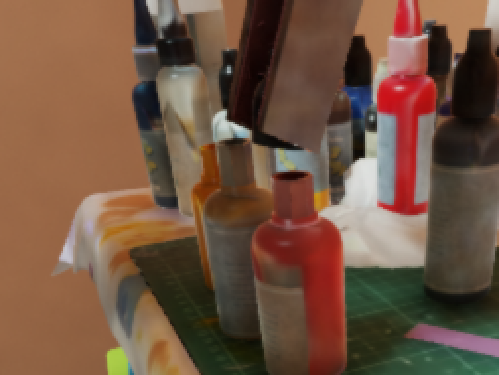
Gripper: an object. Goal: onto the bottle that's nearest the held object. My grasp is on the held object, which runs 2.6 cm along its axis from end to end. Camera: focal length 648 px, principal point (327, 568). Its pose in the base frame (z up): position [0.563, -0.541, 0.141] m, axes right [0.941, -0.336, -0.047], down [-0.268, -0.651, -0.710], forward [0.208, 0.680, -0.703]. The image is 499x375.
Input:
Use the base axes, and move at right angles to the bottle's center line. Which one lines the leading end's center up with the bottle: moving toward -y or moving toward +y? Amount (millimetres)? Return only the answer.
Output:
7.6 mm -y
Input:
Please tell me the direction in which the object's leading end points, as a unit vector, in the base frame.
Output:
[-0.20, -0.06, -0.98]
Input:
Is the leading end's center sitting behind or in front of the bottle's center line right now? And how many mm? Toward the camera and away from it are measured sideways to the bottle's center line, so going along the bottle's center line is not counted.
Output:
Can't tell exactly from this view: probably between 0.0 mm and 12.0 mm behind. A closer look or another angle would help.
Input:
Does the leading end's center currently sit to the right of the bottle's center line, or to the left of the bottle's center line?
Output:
left
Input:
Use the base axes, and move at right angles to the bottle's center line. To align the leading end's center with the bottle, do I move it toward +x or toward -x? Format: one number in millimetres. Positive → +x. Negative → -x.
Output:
1.9
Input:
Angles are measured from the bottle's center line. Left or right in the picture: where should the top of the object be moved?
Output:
Left
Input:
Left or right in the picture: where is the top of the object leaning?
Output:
Right
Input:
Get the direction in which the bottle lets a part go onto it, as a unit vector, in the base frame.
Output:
[0.00, 0.00, -1.00]
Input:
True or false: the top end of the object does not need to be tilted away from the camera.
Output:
True
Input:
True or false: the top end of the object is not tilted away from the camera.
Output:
False
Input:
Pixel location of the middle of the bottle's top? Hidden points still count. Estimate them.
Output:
(291, 175)
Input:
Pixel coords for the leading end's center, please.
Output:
(278, 146)
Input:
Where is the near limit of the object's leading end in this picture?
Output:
(279, 149)
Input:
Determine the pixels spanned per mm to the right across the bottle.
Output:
2.8
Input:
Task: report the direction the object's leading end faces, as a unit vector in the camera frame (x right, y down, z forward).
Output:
[-0.13, 0.79, 0.60]
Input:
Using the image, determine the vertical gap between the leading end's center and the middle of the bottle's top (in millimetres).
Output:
7.8
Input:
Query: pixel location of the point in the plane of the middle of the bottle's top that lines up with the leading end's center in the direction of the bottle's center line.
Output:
(280, 171)
